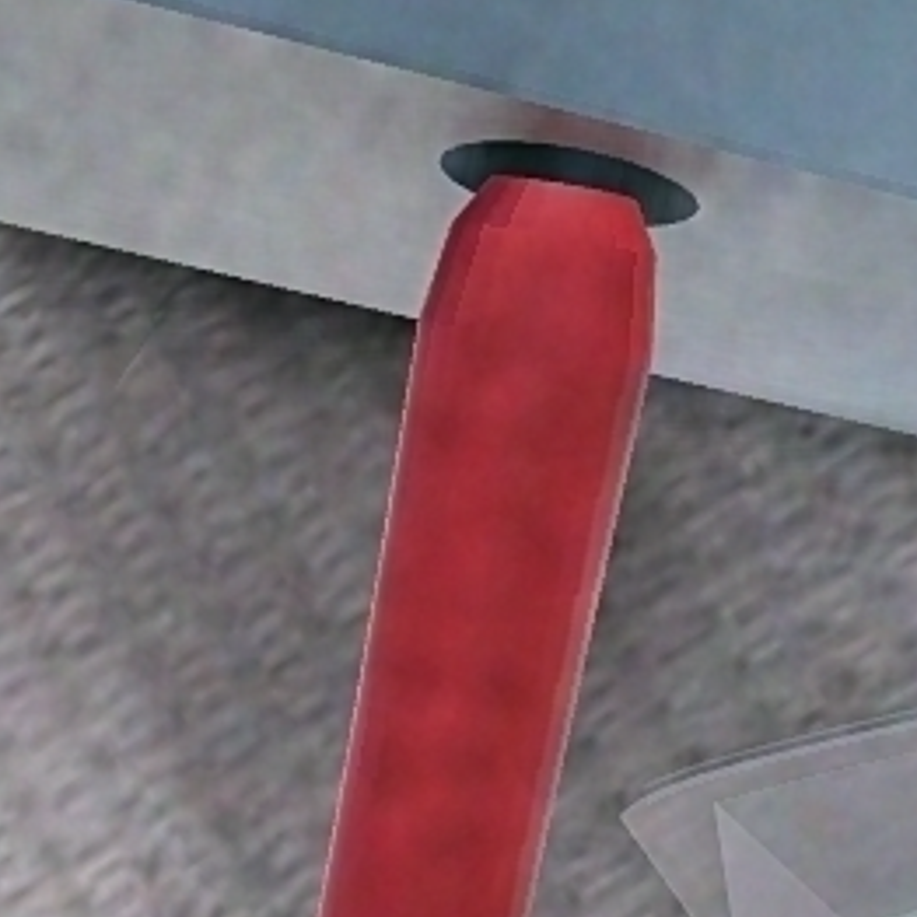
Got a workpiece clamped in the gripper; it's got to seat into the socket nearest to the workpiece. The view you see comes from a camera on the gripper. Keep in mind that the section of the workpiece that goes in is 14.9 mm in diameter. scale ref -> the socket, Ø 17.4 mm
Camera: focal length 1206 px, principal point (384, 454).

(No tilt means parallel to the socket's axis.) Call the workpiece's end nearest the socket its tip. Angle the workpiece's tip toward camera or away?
away

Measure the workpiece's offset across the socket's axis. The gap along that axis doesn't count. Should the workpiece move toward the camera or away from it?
away

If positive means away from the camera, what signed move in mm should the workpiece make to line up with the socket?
+6.4 mm
